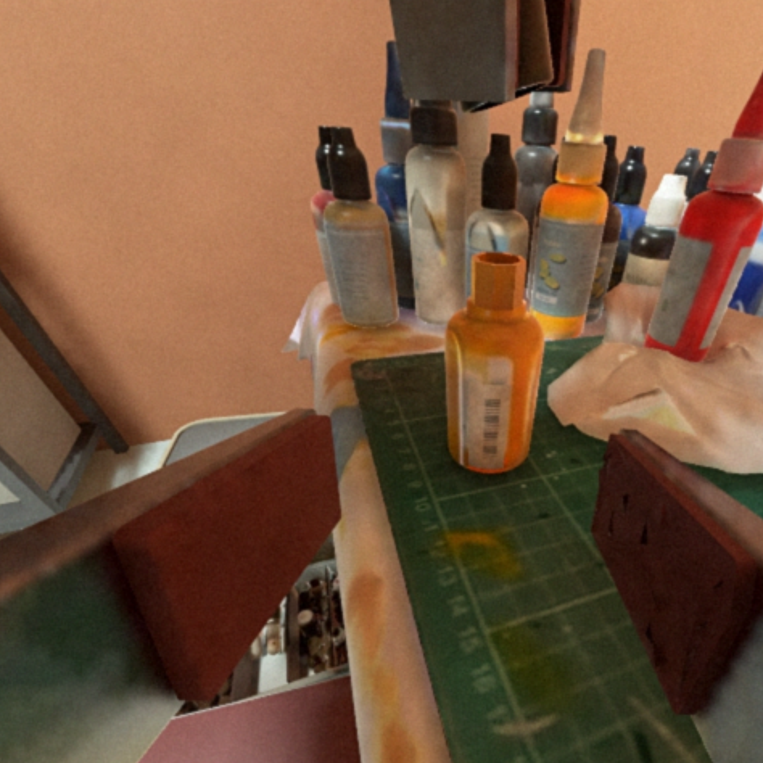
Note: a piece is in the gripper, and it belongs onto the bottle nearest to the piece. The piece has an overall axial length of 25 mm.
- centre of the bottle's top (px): (499, 258)
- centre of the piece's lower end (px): (507, 98)
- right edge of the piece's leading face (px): (553, 81)
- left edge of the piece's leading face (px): (462, 114)
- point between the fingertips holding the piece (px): (493, 87)
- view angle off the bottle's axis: 78°
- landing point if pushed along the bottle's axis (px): (498, 264)
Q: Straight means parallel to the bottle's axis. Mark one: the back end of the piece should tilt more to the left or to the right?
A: right
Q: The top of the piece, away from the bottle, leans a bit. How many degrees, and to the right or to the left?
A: 18° to the left
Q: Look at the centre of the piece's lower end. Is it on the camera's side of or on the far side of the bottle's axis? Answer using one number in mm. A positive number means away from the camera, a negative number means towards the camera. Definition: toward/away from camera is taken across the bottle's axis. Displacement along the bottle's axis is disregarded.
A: -6.2
